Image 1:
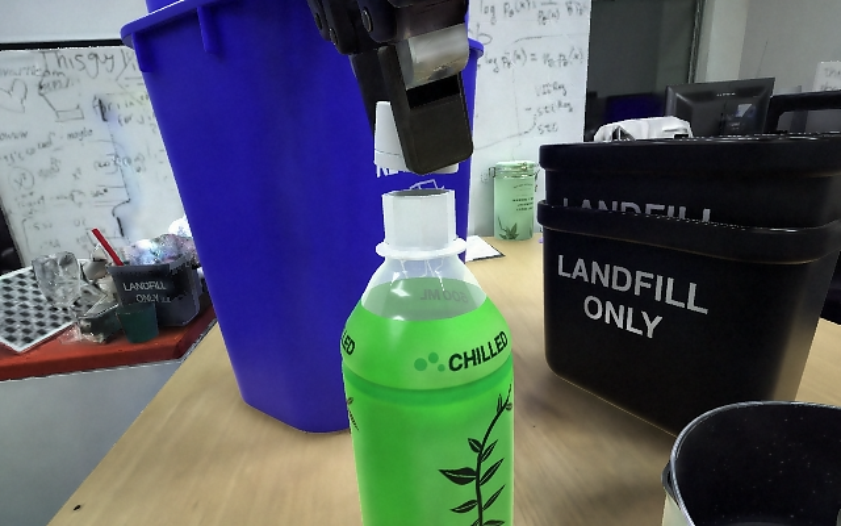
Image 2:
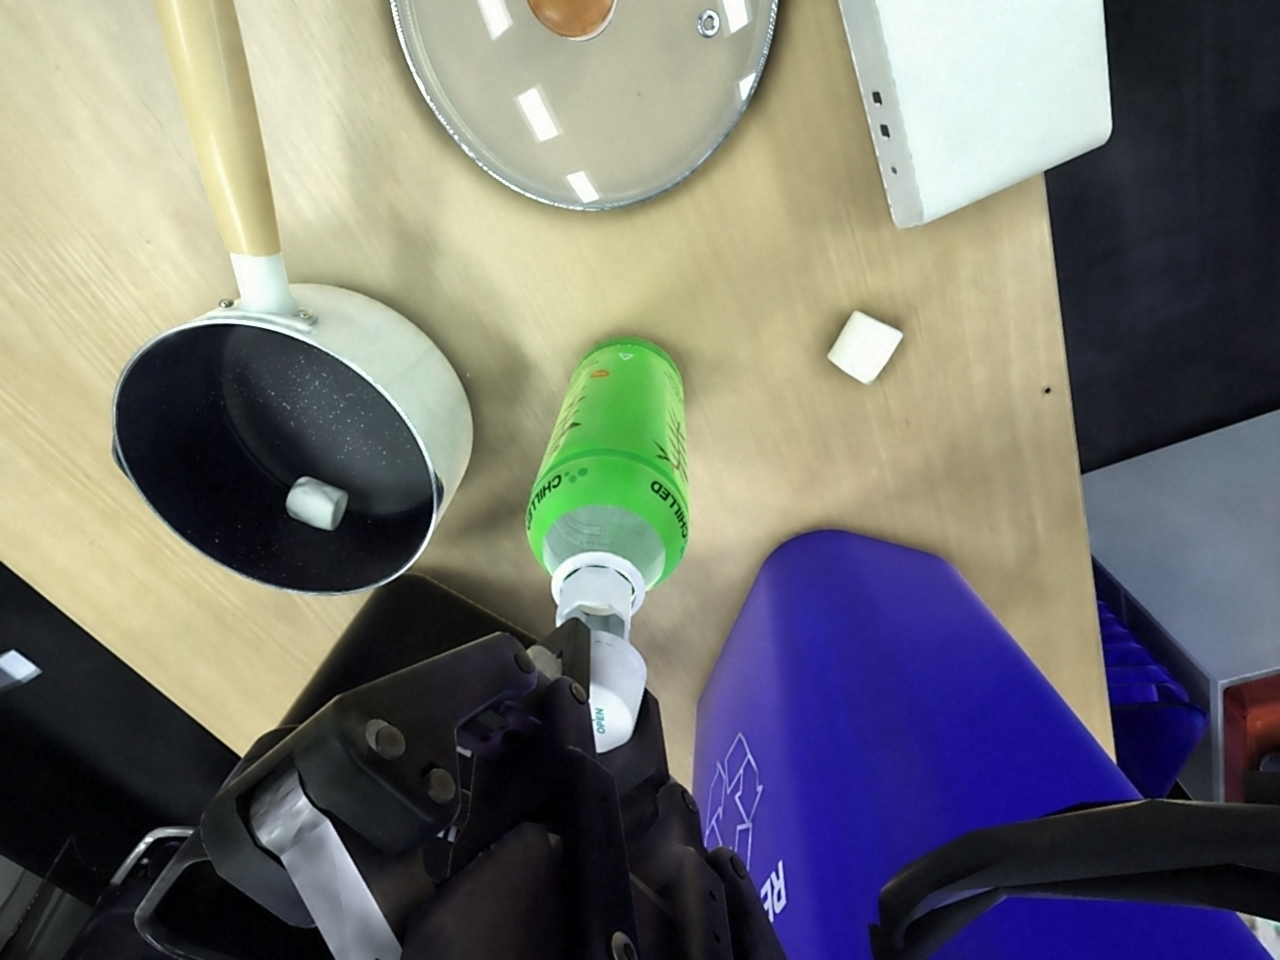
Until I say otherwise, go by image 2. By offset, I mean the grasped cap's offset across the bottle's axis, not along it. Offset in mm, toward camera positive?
-7.2 mm
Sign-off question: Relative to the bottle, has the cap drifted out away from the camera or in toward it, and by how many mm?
Out away from the camera, 7.2 mm
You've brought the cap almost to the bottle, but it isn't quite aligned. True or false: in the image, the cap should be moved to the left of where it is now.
True
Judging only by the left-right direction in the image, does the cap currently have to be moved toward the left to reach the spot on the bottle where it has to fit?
Yes
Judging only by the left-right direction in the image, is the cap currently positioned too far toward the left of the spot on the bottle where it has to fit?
No
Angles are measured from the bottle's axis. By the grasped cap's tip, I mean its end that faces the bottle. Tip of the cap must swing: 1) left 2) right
1
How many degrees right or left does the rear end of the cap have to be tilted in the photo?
9° right.
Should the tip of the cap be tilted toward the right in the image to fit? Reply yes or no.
no
